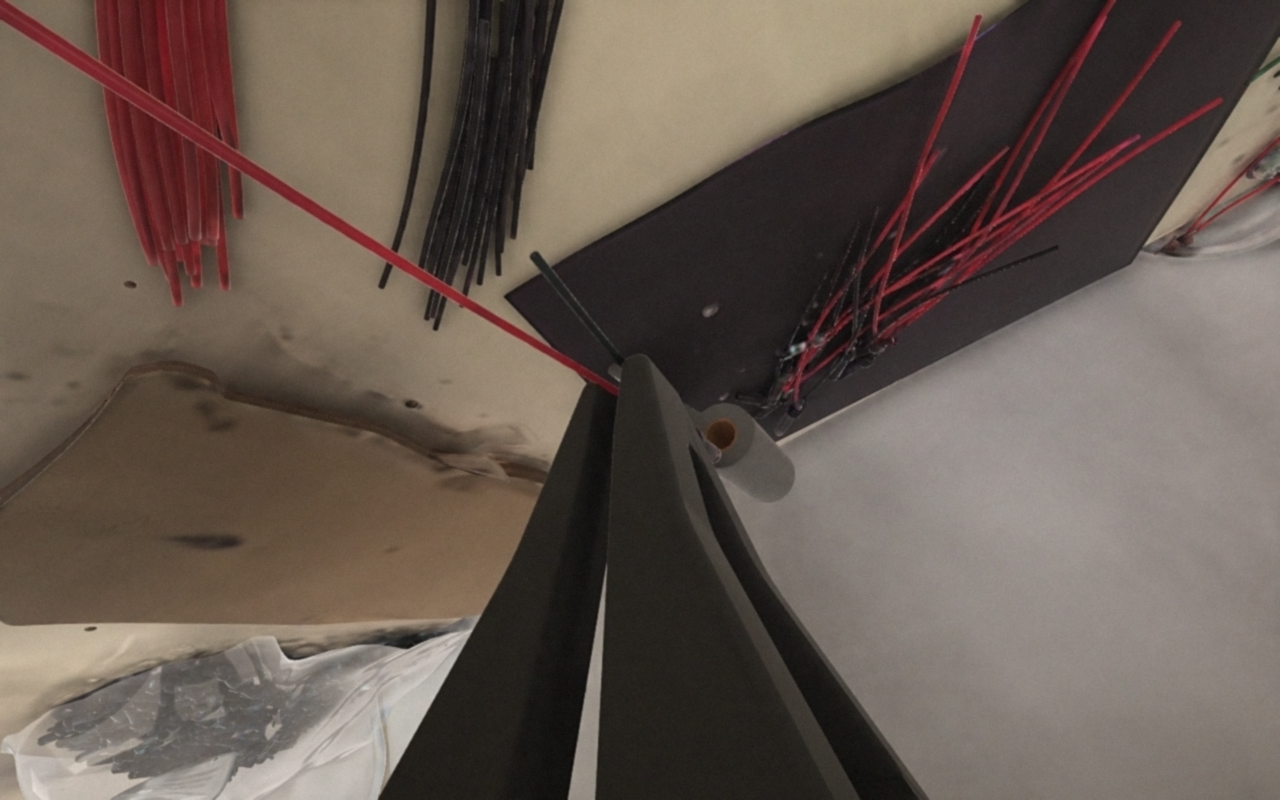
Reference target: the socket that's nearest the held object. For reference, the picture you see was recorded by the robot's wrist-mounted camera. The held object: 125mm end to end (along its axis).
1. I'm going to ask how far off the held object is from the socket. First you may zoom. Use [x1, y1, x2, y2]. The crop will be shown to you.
[670, 380, 850, 560]
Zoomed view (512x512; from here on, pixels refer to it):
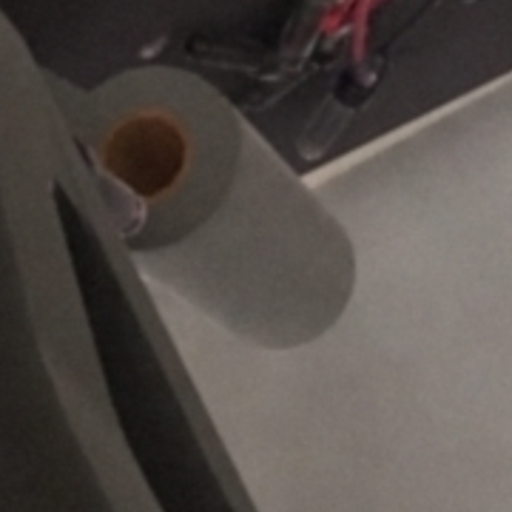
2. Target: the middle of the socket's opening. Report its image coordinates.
x=144, y=156
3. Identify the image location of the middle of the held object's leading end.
x=127, y=216
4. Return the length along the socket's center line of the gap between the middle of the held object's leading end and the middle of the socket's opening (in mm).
11
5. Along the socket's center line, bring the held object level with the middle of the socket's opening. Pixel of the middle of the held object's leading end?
x=175, y=253
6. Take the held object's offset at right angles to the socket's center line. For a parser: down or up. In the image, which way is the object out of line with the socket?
down
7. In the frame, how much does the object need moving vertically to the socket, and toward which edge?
9 mm, toward the top edge
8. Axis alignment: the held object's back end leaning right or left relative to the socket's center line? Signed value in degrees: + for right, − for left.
-1
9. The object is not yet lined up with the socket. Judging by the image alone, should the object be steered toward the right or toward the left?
Toward the left
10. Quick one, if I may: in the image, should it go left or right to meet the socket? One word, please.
left
